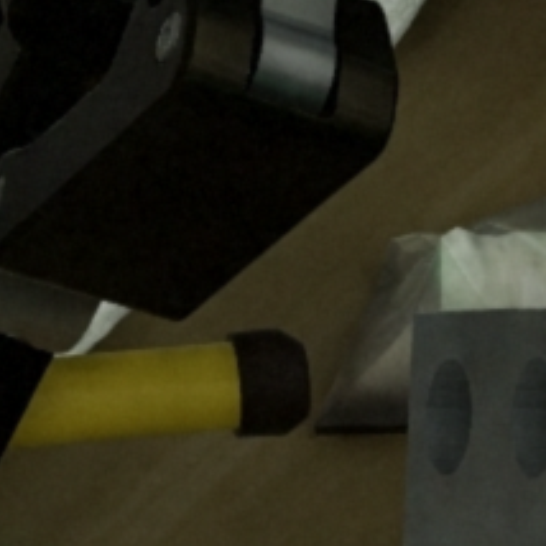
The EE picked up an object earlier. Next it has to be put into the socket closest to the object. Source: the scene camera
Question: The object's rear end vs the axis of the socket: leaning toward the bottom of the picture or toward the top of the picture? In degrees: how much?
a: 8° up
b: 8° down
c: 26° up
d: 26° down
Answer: b
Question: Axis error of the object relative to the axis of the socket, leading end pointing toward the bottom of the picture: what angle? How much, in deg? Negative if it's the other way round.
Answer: -8
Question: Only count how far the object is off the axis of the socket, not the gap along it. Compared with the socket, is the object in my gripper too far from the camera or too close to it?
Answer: It's too close to the camera.
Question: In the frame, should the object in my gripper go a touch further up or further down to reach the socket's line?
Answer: down
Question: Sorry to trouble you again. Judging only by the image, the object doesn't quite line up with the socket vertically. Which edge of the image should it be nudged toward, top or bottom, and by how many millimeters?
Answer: Bottom, 3.9 mm
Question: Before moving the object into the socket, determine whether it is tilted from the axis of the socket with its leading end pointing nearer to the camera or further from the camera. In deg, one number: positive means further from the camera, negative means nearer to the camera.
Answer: -13
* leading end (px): (303, 379)
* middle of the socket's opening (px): (448, 417)
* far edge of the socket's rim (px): (425, 415)
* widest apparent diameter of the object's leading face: 93 px
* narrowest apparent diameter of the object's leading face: 15 px
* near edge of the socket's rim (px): (471, 418)
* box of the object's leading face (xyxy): [295, 333, 312, 425]
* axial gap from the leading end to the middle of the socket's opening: 22.8 mm
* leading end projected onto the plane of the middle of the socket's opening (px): (467, 388)
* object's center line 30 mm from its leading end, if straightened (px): (82, 368)
